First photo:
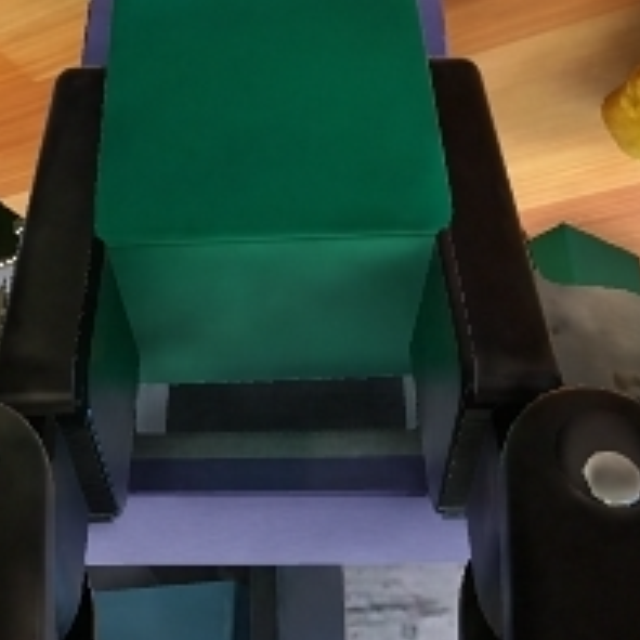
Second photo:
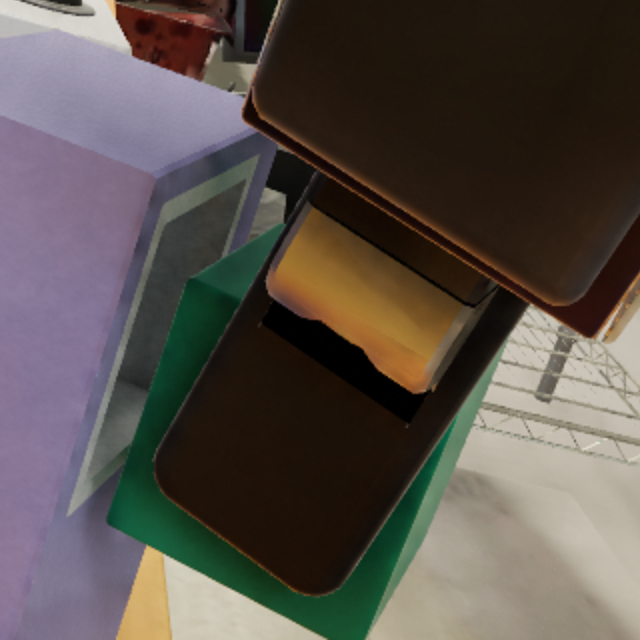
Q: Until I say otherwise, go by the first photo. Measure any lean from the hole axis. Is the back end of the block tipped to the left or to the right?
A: right
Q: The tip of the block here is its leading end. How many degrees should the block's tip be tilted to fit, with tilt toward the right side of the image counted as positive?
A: 3°
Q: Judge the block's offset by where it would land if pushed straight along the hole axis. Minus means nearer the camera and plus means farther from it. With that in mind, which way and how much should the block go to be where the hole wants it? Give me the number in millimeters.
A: -3 mm
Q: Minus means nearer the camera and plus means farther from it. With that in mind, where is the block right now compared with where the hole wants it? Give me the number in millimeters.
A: +3 mm
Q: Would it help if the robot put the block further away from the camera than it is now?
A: No
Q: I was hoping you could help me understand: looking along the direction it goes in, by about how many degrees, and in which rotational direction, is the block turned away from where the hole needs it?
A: 2° counterclockwise
